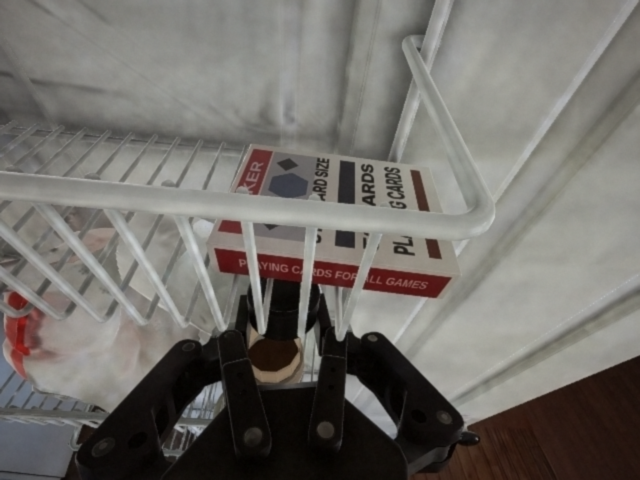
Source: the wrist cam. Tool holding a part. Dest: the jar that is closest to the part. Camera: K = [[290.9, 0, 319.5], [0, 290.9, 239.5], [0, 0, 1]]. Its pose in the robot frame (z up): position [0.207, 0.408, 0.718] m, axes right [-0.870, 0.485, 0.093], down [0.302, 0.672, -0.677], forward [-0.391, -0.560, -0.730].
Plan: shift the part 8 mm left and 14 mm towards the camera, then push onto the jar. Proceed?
Not yet. Swing the part's rear end 11° towards the camera, pivoting on its leading end. Then make that move, and push it straight on.
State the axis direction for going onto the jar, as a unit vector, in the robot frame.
[0.00, 0.00, -1.00]
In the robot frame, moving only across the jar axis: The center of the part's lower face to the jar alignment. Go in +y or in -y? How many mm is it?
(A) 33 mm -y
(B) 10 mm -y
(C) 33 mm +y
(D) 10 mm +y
D
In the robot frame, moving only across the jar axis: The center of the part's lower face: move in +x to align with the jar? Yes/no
yes
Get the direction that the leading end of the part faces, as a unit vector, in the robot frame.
[0.09, 0.16, -0.98]
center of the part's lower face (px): (283, 311)
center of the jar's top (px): (272, 344)
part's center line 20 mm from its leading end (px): (284, 289)
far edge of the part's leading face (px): (282, 286)
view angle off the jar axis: 23°
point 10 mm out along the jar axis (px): (272, 337)
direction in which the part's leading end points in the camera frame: [-0.09, 0.80, 0.59]
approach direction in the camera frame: [-0.09, 0.68, 0.73]
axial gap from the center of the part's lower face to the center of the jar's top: 16 mm
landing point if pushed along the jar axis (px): (283, 323)
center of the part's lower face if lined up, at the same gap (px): (271, 333)
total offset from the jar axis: 16 mm
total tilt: 11°
